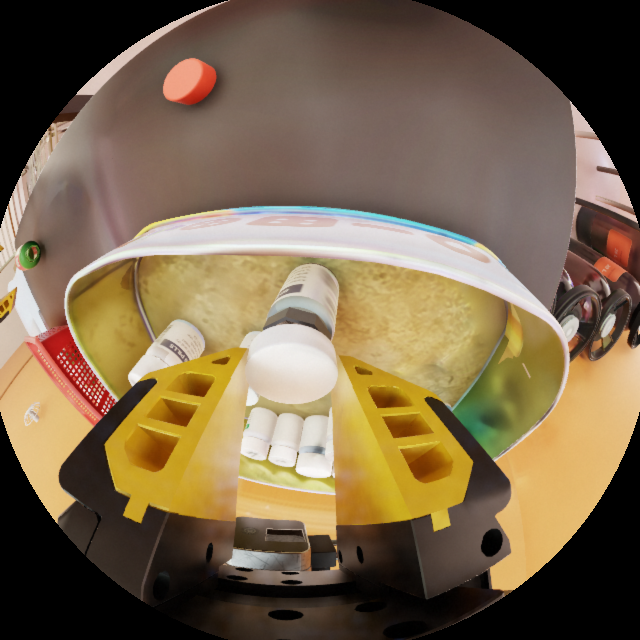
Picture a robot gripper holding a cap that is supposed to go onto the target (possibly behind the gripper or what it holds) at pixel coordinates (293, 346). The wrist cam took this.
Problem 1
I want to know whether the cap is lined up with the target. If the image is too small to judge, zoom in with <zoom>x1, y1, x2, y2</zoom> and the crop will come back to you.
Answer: <zoom>230, 280, 360, 410</zoom>
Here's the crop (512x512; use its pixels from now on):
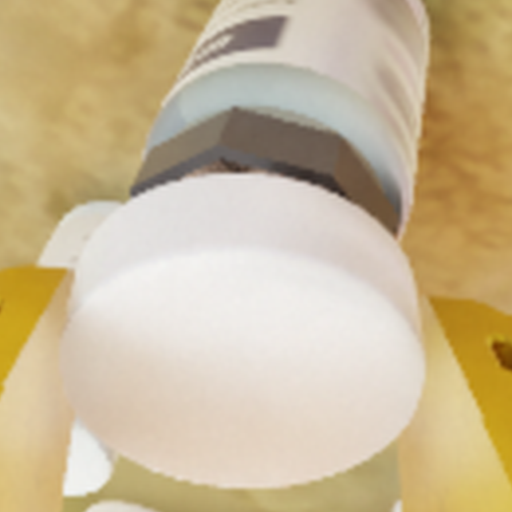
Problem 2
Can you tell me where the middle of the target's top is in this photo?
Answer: (251, 262)
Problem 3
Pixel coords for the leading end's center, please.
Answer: (244, 306)
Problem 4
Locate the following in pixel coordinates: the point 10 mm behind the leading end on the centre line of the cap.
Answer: (241, 386)
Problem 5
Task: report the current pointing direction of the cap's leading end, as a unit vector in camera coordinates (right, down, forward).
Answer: [-0.06, -0.59, 0.80]
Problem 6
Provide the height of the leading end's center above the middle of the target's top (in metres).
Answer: 0.0039
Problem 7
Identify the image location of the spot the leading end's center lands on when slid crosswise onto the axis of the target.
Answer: (243, 289)
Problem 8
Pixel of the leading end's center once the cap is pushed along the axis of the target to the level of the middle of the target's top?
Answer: (252, 279)
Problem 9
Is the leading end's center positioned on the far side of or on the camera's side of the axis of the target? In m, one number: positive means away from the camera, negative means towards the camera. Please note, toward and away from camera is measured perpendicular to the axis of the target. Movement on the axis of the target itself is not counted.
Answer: 0.0021
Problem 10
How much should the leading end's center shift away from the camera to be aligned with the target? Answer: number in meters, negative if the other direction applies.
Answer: -0.0021
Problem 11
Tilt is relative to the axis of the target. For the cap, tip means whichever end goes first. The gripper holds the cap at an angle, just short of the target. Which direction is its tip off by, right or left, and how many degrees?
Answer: Left, 10 degrees
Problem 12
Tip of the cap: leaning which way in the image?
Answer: Left
